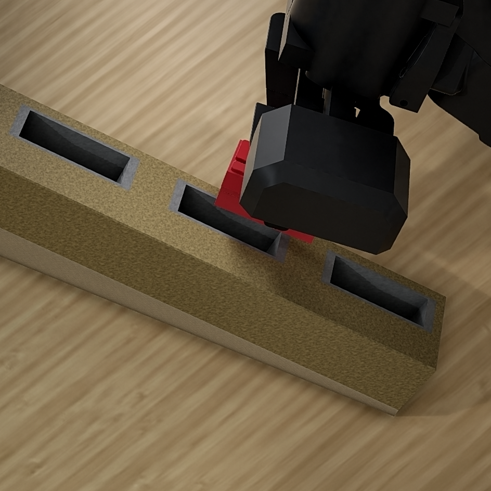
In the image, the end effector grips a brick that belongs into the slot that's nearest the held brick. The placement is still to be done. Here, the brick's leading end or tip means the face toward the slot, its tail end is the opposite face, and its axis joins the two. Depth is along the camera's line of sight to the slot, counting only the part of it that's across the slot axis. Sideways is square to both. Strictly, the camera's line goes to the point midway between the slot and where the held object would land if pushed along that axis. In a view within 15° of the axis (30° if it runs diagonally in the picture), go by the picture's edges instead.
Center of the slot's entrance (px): (230, 220)
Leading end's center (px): (266, 213)
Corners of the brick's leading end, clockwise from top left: (222, 183), (318, 222), (311, 244), (214, 204)
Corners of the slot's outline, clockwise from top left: (186, 184), (282, 230), (275, 257), (177, 211)
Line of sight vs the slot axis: 46 deg
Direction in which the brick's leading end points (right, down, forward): [-0.29, 0.67, 0.69]
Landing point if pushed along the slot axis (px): (260, 222)

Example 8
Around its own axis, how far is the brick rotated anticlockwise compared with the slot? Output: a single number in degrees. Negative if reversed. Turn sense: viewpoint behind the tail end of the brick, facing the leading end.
-5

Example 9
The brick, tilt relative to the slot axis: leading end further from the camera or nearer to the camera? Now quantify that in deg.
Nearer, 1 deg

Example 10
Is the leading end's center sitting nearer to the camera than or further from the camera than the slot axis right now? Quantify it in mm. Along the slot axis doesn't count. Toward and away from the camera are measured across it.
Further, 10.6 mm

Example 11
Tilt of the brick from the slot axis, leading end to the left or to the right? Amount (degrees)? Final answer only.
Right, 9 deg

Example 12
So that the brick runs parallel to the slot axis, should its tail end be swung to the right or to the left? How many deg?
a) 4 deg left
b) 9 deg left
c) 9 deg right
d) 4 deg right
c
